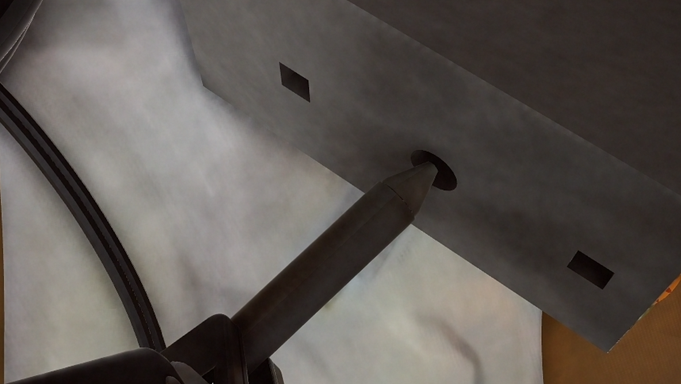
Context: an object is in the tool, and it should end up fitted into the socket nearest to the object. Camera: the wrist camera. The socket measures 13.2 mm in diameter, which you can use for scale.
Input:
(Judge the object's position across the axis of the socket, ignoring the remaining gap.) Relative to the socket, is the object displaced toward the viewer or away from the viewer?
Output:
Toward the viewer

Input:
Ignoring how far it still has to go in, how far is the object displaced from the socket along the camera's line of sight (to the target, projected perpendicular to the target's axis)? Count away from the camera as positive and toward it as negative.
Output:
-5.2 mm

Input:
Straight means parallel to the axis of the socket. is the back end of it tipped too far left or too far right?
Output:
left

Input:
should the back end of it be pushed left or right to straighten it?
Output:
right

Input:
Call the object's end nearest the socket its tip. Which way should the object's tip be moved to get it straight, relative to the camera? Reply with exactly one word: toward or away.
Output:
away

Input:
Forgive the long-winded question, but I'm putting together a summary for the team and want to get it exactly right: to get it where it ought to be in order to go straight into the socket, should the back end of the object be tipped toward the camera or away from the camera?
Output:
Toward
